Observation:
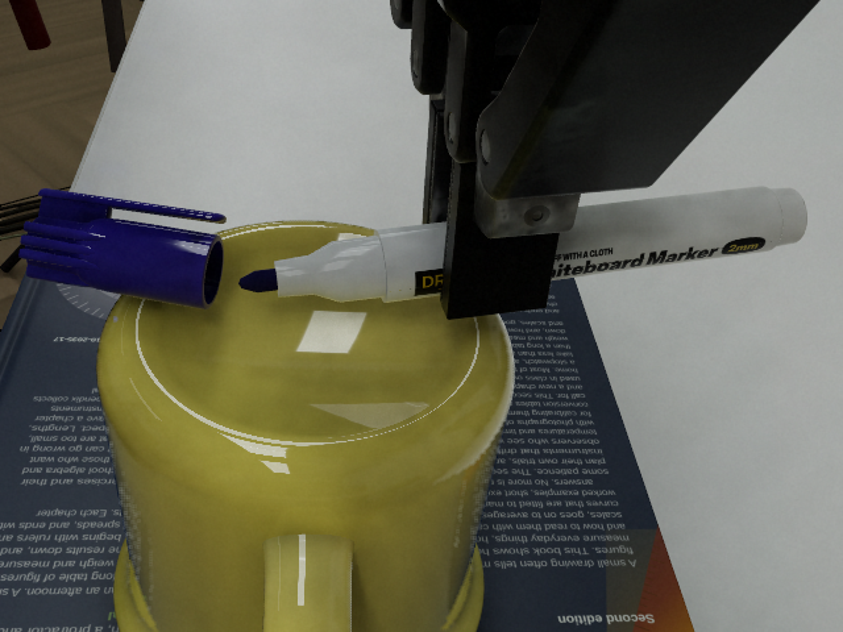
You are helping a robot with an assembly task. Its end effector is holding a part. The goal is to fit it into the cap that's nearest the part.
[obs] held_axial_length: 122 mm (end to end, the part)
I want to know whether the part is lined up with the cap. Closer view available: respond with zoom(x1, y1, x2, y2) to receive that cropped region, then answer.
zoom(110, 200, 370, 460)
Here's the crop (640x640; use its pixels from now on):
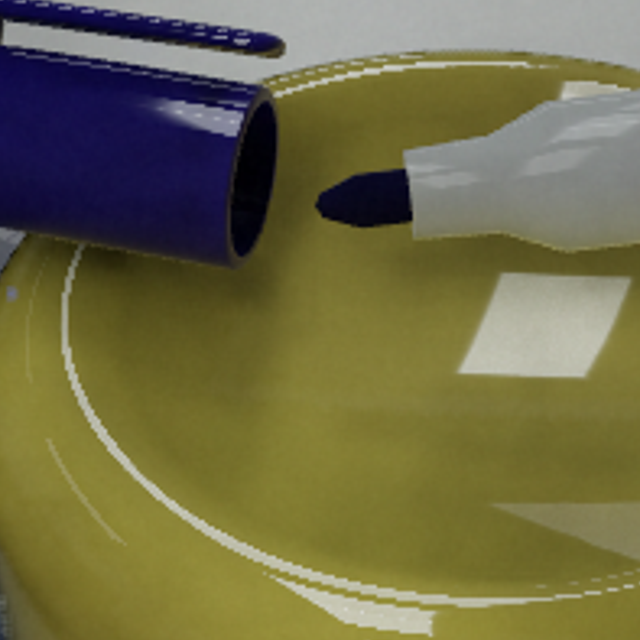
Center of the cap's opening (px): [253, 179]
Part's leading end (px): [314, 206]
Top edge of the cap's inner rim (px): [267, 101]
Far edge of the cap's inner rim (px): [272, 182]
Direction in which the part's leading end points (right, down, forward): [-0.97, 0.13, -0.19]
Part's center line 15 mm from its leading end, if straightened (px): [499, 238]
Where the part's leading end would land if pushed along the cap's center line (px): [226, 191]

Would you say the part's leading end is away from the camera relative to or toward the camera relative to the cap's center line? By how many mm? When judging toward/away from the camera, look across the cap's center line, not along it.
Toward, 8.4 mm

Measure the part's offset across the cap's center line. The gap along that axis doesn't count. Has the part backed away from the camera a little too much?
No

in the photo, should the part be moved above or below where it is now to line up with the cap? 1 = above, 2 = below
1

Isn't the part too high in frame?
No

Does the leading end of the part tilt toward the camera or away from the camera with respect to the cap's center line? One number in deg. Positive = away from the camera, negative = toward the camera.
-13

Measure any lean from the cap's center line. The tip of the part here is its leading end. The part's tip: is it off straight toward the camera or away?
Toward, by 13°.
